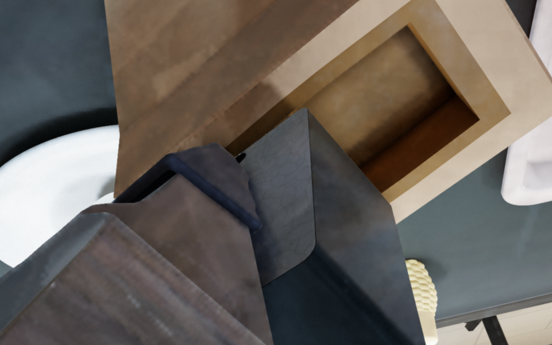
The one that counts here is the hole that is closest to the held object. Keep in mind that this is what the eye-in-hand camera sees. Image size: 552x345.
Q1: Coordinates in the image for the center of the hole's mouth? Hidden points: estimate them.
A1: [349, 146]
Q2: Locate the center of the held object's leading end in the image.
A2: [256, 217]
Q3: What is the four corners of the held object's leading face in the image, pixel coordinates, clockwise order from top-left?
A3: [131, 233], [306, 103], [389, 200], [215, 310]
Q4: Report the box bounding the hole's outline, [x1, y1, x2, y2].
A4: [217, 19, 481, 250]
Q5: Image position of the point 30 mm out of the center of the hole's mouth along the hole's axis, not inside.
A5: [406, 256]
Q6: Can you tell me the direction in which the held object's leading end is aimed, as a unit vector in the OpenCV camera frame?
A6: [0.06, -0.52, 0.85]
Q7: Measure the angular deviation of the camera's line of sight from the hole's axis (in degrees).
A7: 32
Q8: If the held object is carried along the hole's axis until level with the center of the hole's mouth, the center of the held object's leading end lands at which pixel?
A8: [251, 193]
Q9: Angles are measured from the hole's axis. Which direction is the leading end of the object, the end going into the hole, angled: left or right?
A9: right
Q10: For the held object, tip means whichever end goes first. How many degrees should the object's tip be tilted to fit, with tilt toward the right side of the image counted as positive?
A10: -9°
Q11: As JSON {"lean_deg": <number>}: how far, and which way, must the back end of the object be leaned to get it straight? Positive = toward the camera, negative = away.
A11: {"lean_deg": -4}
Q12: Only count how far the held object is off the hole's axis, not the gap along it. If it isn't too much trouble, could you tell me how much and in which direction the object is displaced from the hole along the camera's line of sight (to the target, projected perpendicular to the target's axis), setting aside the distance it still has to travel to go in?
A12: 2.2 mm away from the camera
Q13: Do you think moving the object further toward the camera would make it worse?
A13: No
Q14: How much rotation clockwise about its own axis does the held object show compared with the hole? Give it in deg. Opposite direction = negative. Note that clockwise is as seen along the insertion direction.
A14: -1
